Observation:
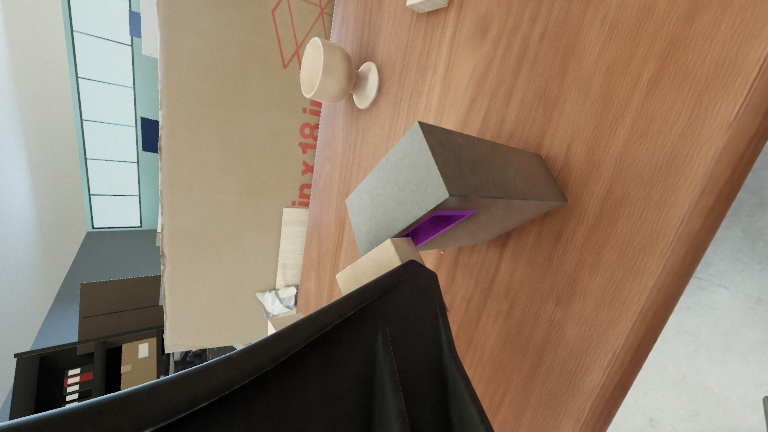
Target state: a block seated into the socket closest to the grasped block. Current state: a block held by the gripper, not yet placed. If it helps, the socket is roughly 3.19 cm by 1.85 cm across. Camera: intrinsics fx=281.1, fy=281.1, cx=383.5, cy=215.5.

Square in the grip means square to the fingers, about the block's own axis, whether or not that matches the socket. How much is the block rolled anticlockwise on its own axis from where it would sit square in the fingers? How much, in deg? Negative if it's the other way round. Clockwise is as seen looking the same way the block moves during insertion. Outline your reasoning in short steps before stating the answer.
Across its leading end, its midline runs from (348, 272) to (400, 237)
Square in the fingers, that would run from (350, 272) to (398, 237)
So it's rolled about 6° clockwise
So: -6

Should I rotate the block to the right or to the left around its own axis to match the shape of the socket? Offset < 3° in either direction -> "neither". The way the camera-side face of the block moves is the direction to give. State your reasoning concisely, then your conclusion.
Across its leading end, its midline runs from (348, 272) to (400, 237)
Matched to the socket, that would run from (355, 270) to (393, 238)
So it's rolled about 16° to the right
So: Left

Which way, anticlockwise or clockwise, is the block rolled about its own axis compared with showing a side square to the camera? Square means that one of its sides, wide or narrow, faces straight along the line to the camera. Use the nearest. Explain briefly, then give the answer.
Across its leading end, its midline runs from (348, 272) to (400, 237)
Square to the camera, that would run from (337, 272) to (407, 239)
So it's rolled about 36° anticlockwise
So: Anticlockwise

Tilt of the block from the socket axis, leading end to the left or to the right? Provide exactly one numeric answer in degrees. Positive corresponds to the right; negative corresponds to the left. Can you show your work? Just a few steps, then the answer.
Leading end at (372, 256)
10 mm back along its center line: (384, 280)
If it were straight, that would be at (380, 282)
The difference has a component of 3.9 px to the right
At about 2.77 px/mm, that's 3.9 / 2.77 = 1.4 mm
Its tail end leans asin(1.4 / 10) = 8° that way, so its leading end points to the left
So: -8

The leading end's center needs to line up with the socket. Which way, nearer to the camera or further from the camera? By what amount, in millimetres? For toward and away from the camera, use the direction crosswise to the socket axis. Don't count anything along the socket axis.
4.5 mm further

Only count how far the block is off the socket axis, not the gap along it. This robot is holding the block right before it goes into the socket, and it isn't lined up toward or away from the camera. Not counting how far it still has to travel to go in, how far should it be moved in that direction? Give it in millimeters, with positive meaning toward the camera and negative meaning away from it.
-4.5 mm
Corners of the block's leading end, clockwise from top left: (334, 275), (388, 237), (411, 236), (360, 270)
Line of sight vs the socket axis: 75°
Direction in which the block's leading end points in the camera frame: [-0.42, -0.85, 0.32]
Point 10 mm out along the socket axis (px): (431, 257)
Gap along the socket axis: 3.4 mm
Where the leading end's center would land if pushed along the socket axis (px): (370, 247)
